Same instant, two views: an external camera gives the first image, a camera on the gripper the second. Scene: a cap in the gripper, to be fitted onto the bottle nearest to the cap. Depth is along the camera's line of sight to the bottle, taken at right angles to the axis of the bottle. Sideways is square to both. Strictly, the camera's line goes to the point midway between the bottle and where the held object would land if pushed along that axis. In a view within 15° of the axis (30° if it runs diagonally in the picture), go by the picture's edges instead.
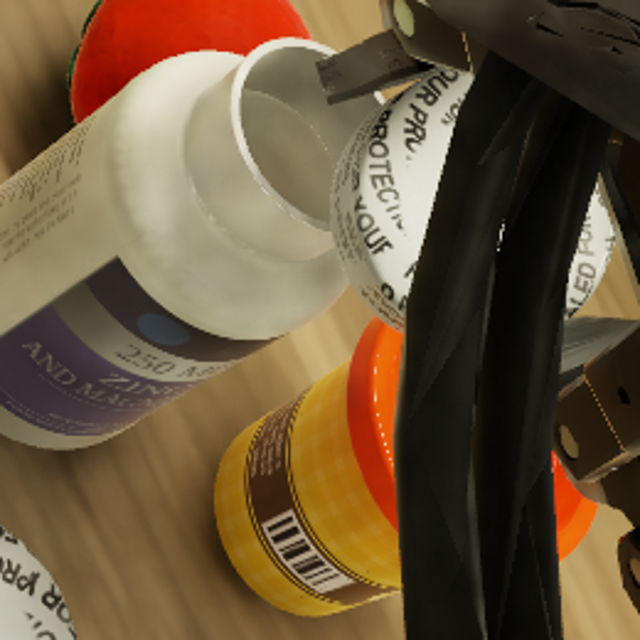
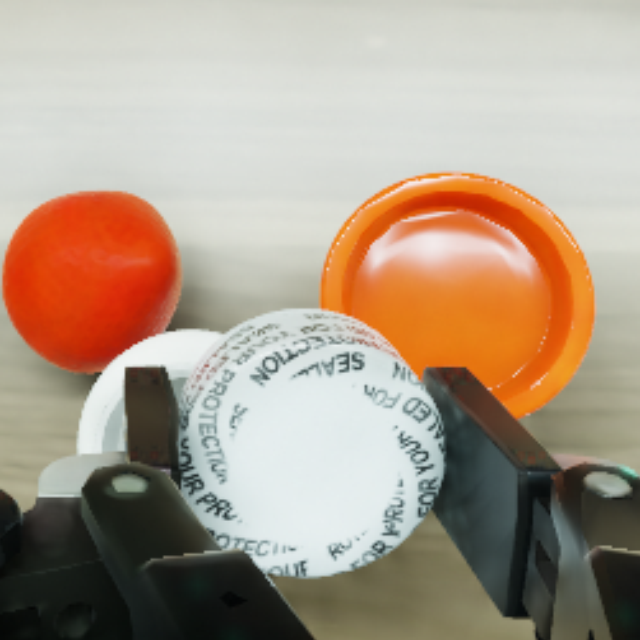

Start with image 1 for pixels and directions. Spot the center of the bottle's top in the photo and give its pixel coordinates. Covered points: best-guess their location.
[321, 134]
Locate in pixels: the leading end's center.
[452, 216]
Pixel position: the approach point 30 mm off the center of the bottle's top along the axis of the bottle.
[449, 47]
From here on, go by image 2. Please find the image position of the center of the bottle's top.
[181, 453]
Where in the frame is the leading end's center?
[296, 414]
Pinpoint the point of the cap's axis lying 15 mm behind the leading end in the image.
[314, 460]
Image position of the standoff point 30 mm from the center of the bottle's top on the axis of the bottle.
[161, 464]
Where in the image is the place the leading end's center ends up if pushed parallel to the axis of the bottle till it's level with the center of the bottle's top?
[296, 413]
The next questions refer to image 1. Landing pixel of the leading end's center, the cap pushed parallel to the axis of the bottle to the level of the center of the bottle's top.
[415, 238]
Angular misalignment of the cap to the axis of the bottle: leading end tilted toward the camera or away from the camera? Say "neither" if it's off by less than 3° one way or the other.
Away
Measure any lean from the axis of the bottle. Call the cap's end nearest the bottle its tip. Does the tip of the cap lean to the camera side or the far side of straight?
It leans to the far side, by 27°.
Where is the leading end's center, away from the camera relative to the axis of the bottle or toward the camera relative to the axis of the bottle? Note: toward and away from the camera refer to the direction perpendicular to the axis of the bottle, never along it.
Away
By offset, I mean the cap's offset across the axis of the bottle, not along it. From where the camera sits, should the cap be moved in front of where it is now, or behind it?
in front
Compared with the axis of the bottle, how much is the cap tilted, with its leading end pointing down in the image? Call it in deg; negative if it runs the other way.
-6
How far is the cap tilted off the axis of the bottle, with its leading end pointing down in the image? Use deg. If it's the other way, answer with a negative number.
-6
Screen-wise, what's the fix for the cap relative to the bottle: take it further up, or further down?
Take it further up on the screen.
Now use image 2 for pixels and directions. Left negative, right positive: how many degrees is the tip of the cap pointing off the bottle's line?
-8°
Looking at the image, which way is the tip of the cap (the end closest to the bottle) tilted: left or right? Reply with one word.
left
